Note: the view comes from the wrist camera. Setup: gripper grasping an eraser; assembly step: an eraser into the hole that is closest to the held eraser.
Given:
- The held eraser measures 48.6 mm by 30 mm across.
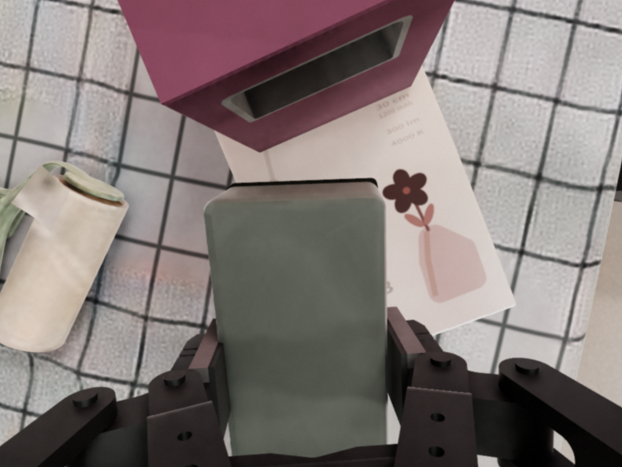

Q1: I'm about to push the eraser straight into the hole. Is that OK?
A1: Not yet. Swing the eraser's tail end 20° to the right and 14° toward the viewer, pivoting on its leading end. Move the eraser 18.1 mm to the right and 2.8 mm away from the viewer. Then push it straight in.

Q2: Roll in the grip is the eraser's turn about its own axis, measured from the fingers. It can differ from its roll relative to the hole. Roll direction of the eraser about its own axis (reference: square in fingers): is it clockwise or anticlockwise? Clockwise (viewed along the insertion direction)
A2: anticlockwise

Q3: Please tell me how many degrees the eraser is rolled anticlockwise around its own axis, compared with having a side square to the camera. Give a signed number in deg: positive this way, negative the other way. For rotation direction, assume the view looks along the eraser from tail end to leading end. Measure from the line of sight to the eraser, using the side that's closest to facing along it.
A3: 7
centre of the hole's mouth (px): [319, 76]
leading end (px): [297, 186]
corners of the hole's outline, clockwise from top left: [227, 99], [404, 18], [393, 57], [253, 120]
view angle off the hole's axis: 74°
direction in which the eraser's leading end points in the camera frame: [-0.05, -0.97, -0.26]
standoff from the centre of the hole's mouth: 27.4 mm
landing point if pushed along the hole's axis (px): [260, 98]
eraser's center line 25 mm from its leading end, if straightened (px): [330, 266]
